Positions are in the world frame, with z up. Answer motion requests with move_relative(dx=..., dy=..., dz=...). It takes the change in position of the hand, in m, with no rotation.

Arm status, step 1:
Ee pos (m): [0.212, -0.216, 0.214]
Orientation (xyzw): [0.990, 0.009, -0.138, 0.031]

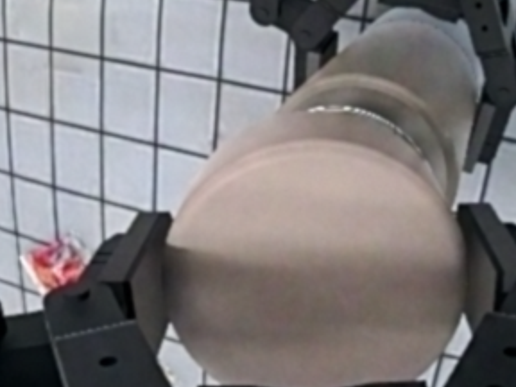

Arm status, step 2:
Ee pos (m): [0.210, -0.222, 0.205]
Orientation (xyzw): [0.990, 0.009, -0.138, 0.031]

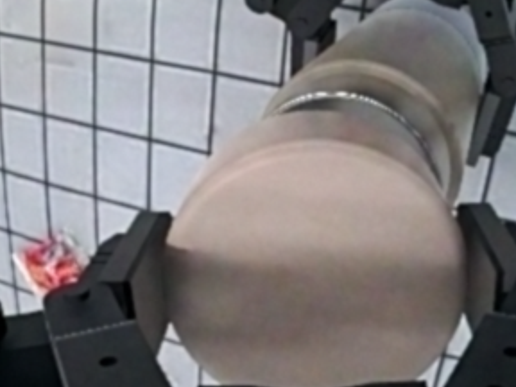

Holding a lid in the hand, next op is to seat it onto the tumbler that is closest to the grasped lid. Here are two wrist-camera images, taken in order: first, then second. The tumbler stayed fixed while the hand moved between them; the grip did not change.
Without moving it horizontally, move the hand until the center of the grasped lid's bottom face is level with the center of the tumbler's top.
move_relative(dx=0.000, dy=0.000, dz=-0.029)

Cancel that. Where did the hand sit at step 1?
[0.212, -0.216, 0.214]

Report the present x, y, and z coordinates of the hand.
[0.210, -0.222, 0.205]
